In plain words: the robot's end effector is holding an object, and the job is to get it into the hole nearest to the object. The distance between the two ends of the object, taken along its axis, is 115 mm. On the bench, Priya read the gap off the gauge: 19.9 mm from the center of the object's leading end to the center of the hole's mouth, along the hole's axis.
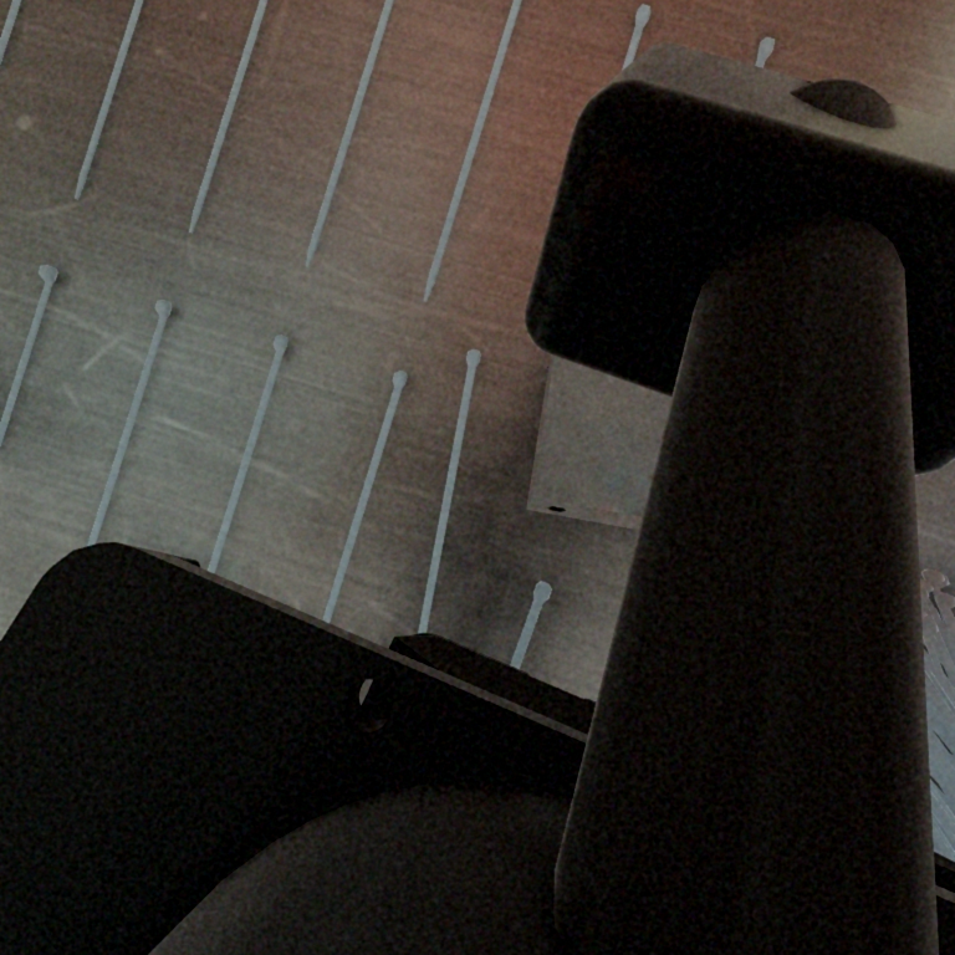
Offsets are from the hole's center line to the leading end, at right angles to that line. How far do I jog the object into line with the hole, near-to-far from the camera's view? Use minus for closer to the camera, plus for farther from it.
-6 mm
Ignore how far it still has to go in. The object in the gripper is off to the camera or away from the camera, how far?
Away from the camera, 6 mm.
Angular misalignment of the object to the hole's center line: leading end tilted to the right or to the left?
right
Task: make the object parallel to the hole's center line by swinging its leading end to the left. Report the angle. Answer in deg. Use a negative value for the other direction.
12
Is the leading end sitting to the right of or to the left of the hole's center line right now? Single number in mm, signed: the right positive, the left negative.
0
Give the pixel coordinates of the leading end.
[545, 582]
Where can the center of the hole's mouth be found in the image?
[556, 509]
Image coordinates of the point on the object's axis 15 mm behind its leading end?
[527, 634]
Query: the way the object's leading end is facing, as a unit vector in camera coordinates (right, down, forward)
[0.37, -0.91, 0.21]
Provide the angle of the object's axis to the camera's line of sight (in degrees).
86
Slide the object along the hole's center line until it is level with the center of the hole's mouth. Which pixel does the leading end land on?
[555, 514]
